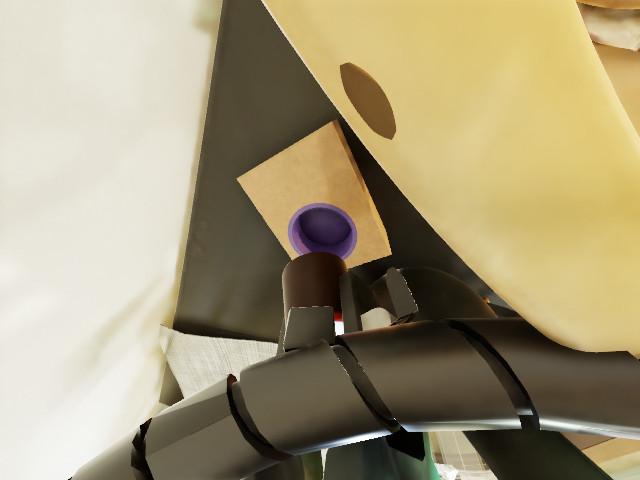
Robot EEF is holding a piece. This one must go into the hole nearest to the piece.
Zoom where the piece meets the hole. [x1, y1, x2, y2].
[240, 180, 400, 340]
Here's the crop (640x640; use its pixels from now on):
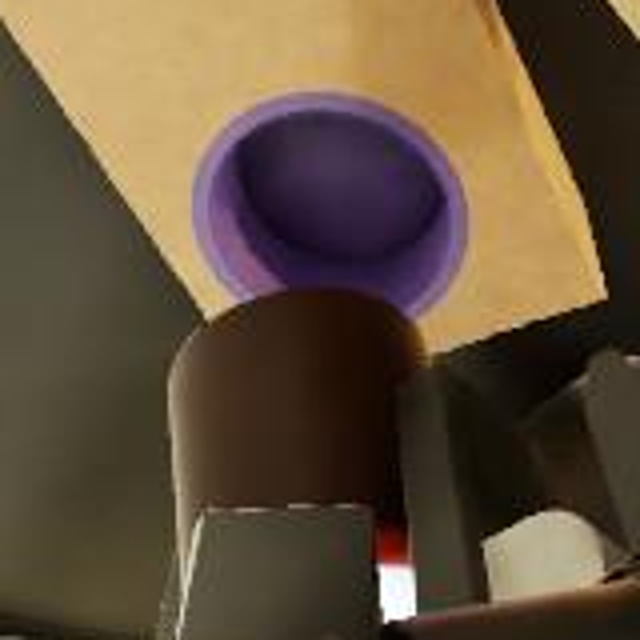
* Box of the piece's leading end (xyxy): [168, 285, 427, 457]
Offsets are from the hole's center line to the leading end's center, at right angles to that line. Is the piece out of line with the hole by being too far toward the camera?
No
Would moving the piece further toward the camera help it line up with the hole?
Yes
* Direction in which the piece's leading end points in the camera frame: [-0.16, -0.65, 0.74]
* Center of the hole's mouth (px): x=327, y=226
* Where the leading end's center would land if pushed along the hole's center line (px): x=330, y=261
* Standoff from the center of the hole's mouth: 33 mm
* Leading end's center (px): x=300, y=379
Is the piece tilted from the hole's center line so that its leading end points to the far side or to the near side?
Near side
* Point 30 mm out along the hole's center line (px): x=299, y=324
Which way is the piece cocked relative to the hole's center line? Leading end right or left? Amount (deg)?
Left, 19°
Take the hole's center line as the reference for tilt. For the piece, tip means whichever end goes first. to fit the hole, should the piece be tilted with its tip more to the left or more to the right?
right
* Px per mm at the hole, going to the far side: 4.9
